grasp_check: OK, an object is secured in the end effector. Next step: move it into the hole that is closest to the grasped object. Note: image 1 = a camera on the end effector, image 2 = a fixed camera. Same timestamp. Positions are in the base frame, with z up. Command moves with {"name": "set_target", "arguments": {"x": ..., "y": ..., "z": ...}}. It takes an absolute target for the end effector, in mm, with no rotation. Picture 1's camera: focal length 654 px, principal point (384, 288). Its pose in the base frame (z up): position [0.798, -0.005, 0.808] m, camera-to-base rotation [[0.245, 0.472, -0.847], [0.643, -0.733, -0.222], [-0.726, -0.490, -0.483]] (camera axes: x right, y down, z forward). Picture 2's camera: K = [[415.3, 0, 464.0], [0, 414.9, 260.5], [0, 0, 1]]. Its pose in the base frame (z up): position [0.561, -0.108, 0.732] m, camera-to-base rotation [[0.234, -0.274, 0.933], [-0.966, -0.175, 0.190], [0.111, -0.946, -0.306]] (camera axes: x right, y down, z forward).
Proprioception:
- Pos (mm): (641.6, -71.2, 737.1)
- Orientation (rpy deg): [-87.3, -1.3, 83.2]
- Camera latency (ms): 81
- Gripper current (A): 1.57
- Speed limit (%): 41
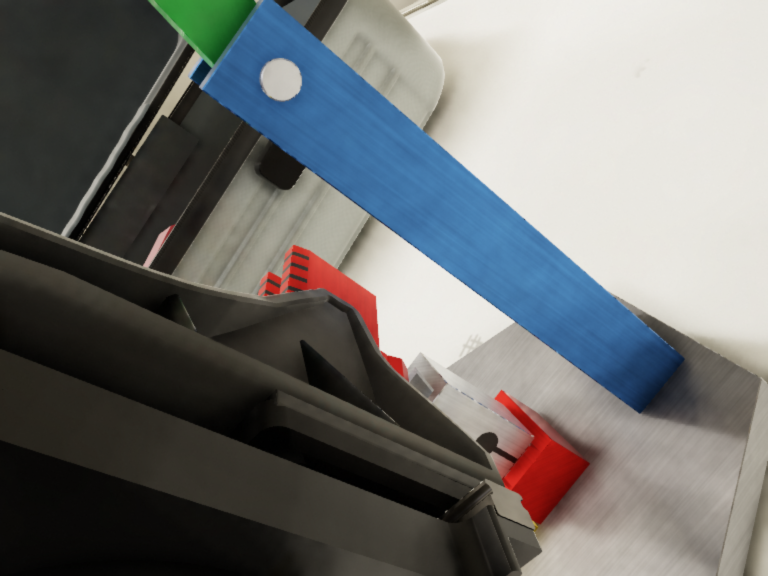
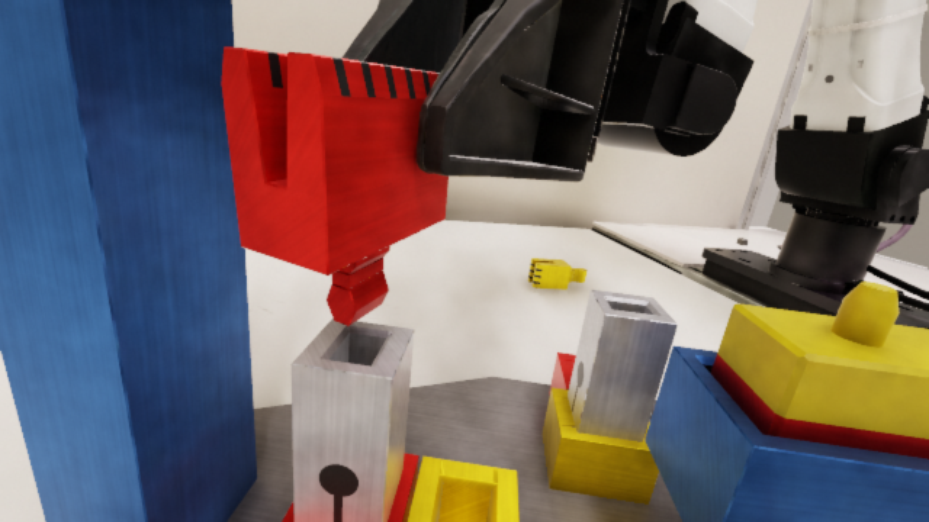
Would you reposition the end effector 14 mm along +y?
{"name": "set_target", "arguments": {"x": 641.6, "y": -57.2, "z": 737.1}}
